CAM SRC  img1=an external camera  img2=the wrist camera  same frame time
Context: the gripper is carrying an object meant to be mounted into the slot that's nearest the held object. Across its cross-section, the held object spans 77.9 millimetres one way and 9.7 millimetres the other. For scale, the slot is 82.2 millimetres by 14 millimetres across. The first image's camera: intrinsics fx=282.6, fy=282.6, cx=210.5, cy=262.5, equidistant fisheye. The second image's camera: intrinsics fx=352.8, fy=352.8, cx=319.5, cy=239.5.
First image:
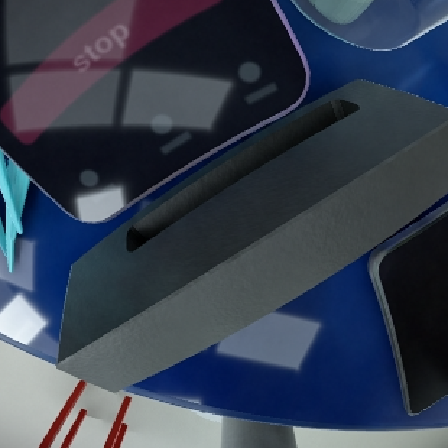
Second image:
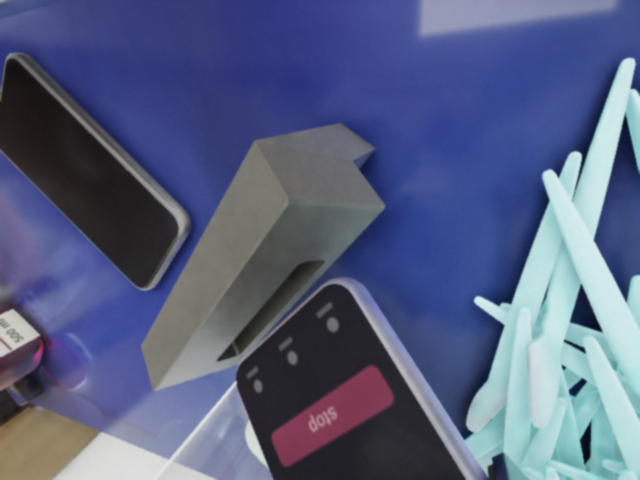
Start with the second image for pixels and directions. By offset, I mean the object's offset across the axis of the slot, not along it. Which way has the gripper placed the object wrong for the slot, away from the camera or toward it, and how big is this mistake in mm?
Toward the camera, 8 mm.

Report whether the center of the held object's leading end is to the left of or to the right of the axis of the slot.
right

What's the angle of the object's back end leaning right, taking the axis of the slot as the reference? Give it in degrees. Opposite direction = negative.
1

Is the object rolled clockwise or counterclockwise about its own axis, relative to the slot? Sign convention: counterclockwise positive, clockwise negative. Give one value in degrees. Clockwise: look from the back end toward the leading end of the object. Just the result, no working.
-8

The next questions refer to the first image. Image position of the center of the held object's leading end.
x=193, y=161

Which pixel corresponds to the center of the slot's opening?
x=239, y=165

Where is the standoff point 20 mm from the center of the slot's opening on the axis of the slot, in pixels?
x=203, y=107

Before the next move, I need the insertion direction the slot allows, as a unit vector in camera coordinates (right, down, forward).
[0.50, 0.57, 0.65]

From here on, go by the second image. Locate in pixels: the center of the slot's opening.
x=264, y=317

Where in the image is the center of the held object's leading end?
x=284, y=322

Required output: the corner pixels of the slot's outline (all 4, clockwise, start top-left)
x=300, y=262, x=327, y=259, x=239, y=355, x=214, y=362

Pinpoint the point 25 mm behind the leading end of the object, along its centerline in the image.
x=313, y=379

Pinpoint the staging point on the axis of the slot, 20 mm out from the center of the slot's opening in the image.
x=283, y=359

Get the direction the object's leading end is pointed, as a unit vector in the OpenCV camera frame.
[-0.48, -0.77, 0.43]

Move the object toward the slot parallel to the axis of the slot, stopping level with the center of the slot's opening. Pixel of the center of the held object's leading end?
x=276, y=304

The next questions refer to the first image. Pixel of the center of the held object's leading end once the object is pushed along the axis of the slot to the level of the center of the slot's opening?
x=209, y=183
